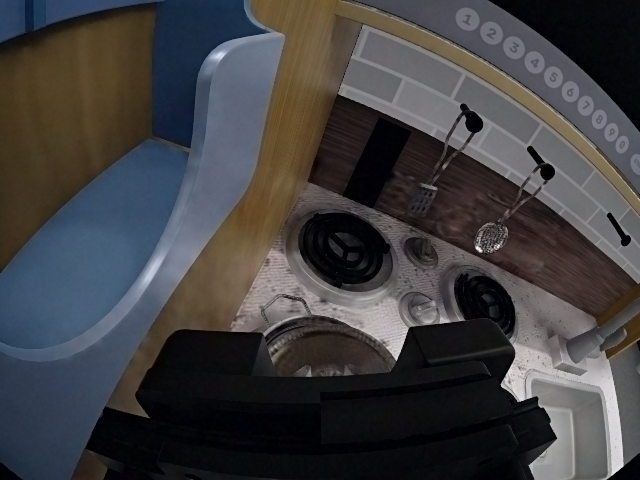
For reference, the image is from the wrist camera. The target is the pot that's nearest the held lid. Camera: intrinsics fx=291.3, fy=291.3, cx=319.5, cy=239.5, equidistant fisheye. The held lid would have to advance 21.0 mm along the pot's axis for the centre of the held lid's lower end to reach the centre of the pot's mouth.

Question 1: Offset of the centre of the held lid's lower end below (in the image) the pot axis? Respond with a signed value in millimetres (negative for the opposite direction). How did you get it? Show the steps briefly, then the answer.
Leading end at (327, 391), pot at (320, 379)
Gap along the axis ≈ 21.0 mm
Pushed straight in, it lands at (318, 398)
Its miss has a component of 18.8 px toward the bottom of the picture
Scale that way ≈ 1.41 px/mm
Offset = 18.8 / 1.41 = 13.3 mm
Final answer: 13.3
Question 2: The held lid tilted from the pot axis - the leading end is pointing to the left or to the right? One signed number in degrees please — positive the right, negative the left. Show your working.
Leading end at (327, 391)
10 mm back along its center line: (328, 387)
If it were straight, that would be at (333, 388)
The difference has a component of 4.8 px to the left
At about 1.69 px/mm, that's 4.8 / 1.69 = 2.8 mm
Its tail end leans asin(2.8 / 10) = 16° that way, so its leading end points to the right
Final answer: 16
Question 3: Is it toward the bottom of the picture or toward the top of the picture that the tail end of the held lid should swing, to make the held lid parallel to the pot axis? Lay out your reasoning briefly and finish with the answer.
Leading end at (327, 391)
10 mm back along its center line: (328, 387)
If it were straight, that would be at (333, 388)
The difference has a component of 0.6 px toward the top of the picture
At about 1.66 px/mm, that's 0.6 / 1.66 = 0.4 mm
Its tail end leans asin(0.4 / 10) = 2° that way, so its leading end points toward the bottom of the picture
Final answer: Down
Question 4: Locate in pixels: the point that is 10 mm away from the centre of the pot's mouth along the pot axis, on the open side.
(324, 376)
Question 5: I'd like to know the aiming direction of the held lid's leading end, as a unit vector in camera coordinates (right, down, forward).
[0.00, 0.70, 0.71]
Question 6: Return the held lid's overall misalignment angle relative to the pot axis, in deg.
17
